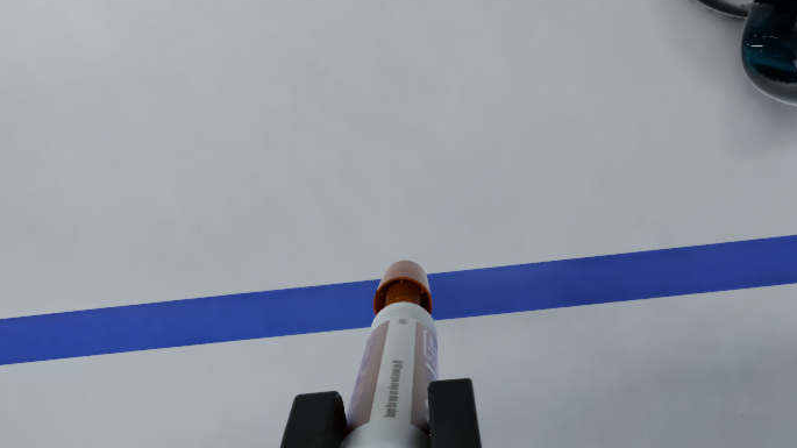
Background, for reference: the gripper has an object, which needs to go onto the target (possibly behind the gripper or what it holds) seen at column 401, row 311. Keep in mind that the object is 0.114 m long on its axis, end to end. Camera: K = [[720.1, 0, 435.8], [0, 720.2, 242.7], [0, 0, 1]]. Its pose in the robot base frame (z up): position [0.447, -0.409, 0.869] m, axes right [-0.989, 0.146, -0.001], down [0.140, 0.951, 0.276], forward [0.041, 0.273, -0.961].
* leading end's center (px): (403, 333)
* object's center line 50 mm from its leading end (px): (396, 401)
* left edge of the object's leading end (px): (370, 330)
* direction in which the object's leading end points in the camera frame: [-0.02, -0.14, 0.99]
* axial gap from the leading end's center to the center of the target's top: 25.2 mm
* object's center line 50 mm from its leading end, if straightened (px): (392, 434)
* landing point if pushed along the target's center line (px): (407, 300)

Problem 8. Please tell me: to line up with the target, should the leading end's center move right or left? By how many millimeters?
left, 1.2 mm

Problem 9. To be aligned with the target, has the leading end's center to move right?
no

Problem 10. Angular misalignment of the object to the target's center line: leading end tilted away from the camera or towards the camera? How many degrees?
away, 8°

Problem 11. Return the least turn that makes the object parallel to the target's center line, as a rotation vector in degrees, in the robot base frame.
[-8, 2, 0]

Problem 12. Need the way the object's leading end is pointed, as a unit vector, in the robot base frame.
[0.04, 0.14, -0.99]

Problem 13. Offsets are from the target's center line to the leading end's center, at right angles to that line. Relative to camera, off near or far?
Near

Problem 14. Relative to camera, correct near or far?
Far

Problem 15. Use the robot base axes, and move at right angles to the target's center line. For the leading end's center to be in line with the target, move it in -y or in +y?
+y

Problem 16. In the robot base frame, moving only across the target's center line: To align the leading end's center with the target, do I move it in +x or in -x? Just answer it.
+x
